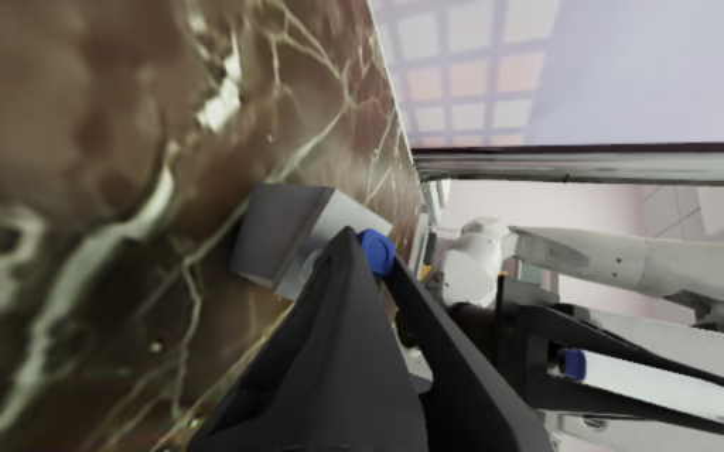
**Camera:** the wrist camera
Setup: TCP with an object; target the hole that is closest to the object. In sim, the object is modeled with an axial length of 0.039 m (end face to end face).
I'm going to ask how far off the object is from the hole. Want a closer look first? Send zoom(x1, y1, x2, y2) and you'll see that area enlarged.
zoom(250, 210, 420, 380)
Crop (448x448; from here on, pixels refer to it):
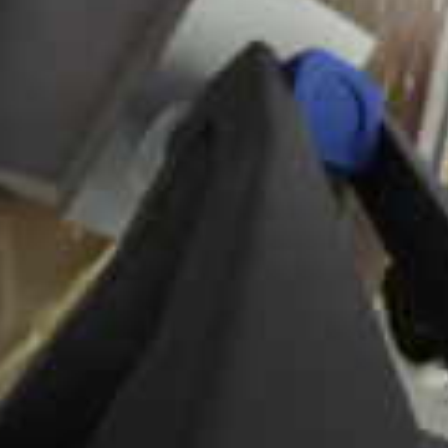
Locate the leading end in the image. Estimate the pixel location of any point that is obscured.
(203,157)
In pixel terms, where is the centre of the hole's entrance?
(193,158)
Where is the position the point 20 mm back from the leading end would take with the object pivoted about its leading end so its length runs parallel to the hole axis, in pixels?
(233,199)
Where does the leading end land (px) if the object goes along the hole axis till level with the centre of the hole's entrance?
(194,144)
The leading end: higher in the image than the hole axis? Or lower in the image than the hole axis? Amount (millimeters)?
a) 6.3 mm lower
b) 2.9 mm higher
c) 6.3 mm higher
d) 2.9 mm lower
b
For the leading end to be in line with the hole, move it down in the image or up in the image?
Down
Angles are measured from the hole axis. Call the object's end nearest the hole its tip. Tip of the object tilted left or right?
Left
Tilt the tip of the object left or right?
Right
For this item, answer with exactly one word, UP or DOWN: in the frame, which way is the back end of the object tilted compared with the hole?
UP
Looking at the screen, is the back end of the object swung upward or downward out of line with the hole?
upward
